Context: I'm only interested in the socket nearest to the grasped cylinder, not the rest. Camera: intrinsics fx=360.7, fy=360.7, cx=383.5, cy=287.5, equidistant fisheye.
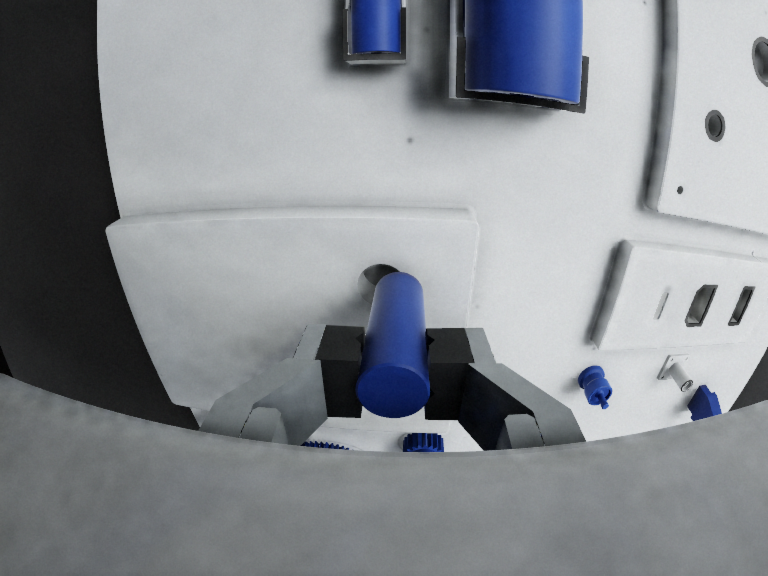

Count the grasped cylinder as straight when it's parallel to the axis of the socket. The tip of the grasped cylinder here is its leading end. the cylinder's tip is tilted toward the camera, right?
no
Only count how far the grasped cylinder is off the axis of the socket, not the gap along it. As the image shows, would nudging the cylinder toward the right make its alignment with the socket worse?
Yes
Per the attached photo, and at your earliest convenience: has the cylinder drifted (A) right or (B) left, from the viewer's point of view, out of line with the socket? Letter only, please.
A
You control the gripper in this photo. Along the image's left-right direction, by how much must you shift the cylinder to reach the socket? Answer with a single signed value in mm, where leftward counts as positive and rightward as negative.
+6.2 mm
